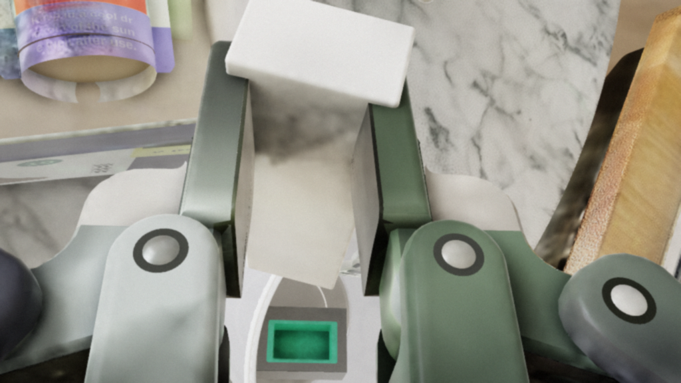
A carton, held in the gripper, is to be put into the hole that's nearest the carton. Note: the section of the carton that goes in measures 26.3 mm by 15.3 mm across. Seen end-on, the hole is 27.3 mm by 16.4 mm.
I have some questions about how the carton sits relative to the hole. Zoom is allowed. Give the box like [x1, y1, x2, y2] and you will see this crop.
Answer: [110, 3, 490, 383]
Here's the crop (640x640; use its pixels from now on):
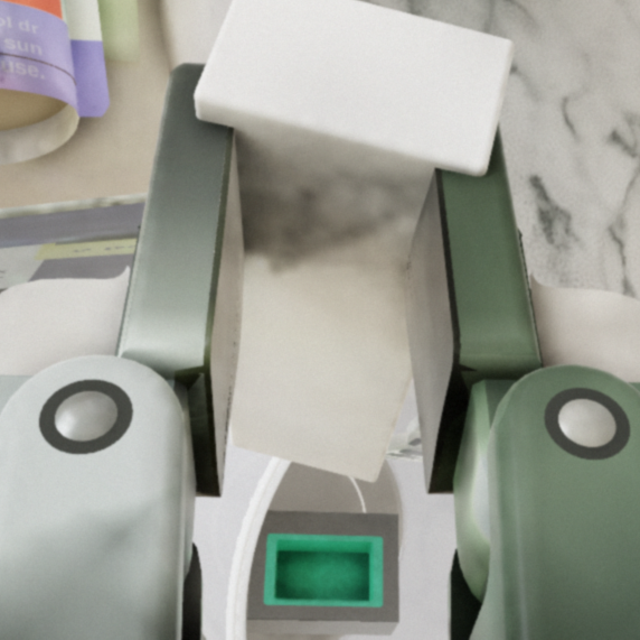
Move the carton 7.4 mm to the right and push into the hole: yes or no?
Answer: No. Roll the carton 13 degrees anticlockwise, as seen from its tail end. Then make that move, and slide it straight in.
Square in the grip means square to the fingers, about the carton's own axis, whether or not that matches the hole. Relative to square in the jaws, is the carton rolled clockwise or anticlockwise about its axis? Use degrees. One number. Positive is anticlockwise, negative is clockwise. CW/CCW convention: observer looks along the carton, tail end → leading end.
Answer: -14
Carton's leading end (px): (314, 425)
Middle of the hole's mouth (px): (324, 569)
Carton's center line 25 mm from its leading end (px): (320, 370)
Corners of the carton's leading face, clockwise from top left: (255, 368), (395, 404), (375, 484), (229, 446)
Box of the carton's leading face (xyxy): [229, 368, 395, 484]
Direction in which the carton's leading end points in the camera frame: [-0.11, 0.44, 0.89]
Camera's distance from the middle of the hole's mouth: 28.0 cm
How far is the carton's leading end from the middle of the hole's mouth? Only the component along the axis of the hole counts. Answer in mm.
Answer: Can't tell exactly from nearly end-on: probably 103 to 132 mm. A look from the side would settle it.
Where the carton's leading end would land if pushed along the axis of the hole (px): (298, 570)
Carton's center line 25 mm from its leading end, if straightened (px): (320, 366)
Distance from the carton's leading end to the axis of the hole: 7.4 mm
